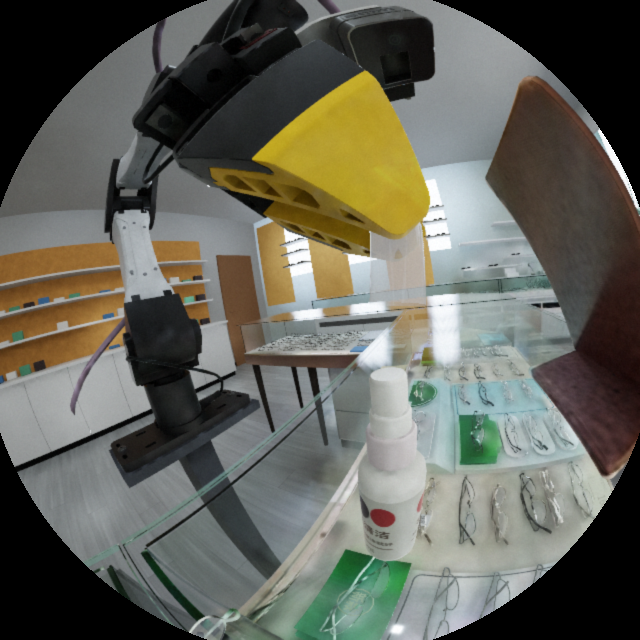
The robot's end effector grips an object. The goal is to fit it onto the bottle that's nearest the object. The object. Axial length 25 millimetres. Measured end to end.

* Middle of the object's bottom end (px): [397, 304]
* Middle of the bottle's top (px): [387, 373]
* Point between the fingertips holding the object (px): [415, 235]
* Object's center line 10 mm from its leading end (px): [397, 270]
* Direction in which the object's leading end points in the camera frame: [-0.03, 1.00, 0.01]
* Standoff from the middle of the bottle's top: 0.0226 m
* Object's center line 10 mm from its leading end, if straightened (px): [392, 269]

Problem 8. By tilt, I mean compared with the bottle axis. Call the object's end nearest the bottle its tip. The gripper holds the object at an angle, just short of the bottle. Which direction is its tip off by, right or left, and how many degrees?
Left, 8.3 degrees

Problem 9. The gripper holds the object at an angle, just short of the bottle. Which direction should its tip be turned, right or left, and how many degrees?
Right, 8.3 degrees

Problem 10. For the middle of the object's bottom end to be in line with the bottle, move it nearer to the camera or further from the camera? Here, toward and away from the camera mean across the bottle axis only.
Further

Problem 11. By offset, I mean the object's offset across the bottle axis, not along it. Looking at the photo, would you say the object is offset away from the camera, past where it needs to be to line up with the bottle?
No

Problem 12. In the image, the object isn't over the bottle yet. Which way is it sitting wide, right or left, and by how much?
Right, 5.2 mm

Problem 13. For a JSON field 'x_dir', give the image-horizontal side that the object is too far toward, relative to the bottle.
right

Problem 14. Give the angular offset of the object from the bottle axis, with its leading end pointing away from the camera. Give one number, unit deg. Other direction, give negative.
-9.6

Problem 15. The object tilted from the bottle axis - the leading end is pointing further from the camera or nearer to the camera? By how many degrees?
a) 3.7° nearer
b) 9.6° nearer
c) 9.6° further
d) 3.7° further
b
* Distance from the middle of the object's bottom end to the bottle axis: 0.0072 m
